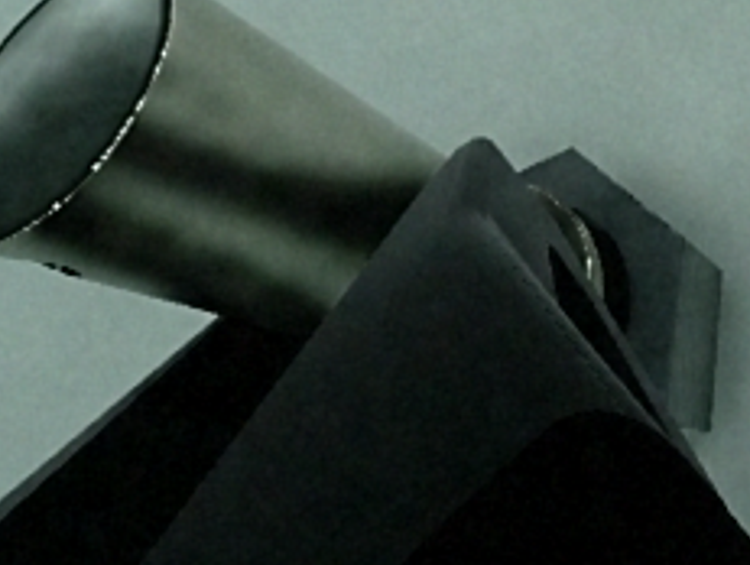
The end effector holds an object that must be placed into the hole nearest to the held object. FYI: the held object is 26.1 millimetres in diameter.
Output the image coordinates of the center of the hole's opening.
(543, 297)

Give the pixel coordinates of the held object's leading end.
(505, 295)

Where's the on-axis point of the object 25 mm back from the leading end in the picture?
(392, 242)

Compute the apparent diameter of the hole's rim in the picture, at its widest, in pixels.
200

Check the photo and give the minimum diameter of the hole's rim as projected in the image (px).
166

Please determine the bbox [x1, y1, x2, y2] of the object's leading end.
[414, 187, 605, 420]

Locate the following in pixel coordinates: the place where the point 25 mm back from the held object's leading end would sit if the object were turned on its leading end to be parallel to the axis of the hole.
(394, 250)

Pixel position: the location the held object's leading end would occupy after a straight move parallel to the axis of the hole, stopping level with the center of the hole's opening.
(568, 320)

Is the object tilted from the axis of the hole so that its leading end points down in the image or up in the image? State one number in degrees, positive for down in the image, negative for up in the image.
1

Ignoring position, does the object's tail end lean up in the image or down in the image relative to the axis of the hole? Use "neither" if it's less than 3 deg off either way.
neither

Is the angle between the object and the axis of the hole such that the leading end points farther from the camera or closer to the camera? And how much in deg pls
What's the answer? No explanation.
1 deg closer

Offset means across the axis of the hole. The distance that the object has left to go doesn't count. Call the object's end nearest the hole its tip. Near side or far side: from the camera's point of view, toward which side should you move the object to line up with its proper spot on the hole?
Far side

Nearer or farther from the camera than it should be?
nearer
